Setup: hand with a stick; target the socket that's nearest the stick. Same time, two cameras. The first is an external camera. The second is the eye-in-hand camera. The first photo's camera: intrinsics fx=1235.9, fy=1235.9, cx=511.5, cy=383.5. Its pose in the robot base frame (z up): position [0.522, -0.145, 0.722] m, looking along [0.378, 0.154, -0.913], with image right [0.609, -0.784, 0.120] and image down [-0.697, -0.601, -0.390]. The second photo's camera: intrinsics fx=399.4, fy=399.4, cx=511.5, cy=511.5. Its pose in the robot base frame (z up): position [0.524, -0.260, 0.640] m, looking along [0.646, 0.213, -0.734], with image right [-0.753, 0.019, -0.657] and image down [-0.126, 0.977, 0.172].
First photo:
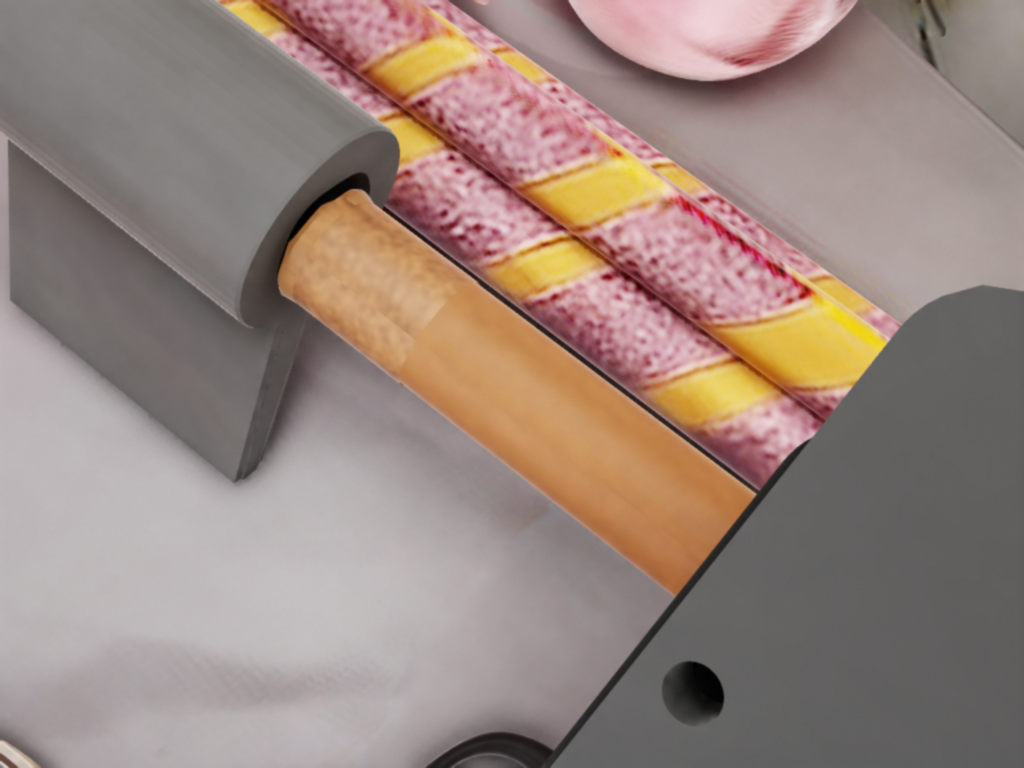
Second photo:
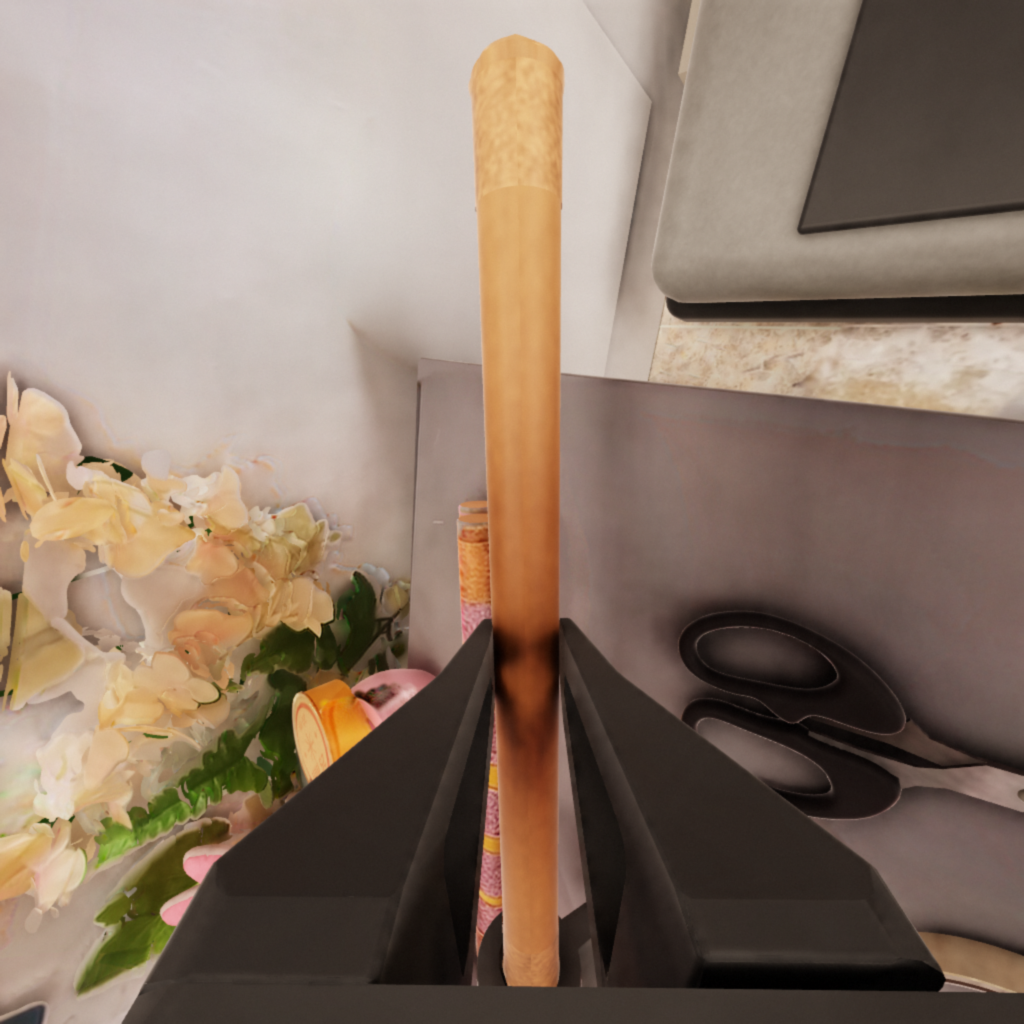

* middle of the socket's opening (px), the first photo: (323, 231)
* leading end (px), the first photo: (317, 239)
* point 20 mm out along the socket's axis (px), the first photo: (429, 313)
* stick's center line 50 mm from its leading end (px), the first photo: (593, 451)
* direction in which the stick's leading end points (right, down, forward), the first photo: [-0.78, -0.60, 0.17]
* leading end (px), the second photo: (531, 969)
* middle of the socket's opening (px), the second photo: (528, 962)
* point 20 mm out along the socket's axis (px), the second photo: (528, 917)
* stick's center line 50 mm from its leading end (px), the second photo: (529, 851)
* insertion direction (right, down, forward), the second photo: [0.02, 0.98, 0.21]
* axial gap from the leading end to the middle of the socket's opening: 1 mm
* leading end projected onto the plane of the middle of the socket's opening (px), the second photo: (531, 970)
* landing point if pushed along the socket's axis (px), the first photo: (313, 236)

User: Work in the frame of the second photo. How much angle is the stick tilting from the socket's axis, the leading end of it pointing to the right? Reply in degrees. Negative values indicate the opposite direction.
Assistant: 0

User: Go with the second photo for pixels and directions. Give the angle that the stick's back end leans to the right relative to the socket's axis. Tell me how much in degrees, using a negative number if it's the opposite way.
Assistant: 0

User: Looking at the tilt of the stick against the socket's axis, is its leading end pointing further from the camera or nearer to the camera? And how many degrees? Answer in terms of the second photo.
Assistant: further, 1 degree

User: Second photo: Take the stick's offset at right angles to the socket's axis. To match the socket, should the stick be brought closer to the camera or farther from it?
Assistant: Farther

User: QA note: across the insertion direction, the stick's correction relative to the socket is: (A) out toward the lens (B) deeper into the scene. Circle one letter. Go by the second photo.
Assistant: B

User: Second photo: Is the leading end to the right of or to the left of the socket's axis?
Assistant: right

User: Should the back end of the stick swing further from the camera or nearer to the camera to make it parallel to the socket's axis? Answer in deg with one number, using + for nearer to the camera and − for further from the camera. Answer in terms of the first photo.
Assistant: -1

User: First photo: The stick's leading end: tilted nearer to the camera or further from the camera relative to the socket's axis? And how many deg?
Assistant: further, 1 degree
